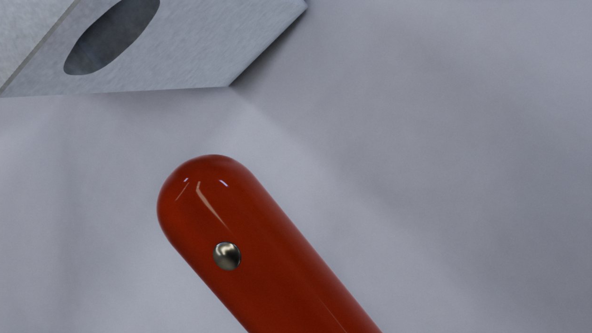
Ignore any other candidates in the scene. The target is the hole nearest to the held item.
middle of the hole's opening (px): [112, 35]
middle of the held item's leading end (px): [176, 167]
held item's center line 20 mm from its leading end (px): [254, 258]
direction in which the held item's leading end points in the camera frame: [-0.65, -0.76, 0.03]
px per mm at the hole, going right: 6.0
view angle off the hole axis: 66°
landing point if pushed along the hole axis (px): [92, 60]
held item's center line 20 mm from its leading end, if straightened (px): [250, 261]
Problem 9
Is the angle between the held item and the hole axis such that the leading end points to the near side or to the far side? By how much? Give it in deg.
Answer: 5° to the near side
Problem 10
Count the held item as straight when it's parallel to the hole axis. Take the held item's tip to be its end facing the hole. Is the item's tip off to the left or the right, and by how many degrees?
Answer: The left, 2°
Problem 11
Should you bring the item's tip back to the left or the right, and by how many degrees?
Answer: The right, 2°
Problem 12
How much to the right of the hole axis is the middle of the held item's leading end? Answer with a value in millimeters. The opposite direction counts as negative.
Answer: -5
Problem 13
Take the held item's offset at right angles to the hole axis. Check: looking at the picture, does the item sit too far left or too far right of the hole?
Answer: Too far left
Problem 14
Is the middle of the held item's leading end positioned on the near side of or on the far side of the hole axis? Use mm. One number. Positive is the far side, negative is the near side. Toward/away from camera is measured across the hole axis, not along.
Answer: 3
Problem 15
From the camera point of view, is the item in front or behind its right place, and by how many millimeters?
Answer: Behind, 3 mm
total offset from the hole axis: 6 mm
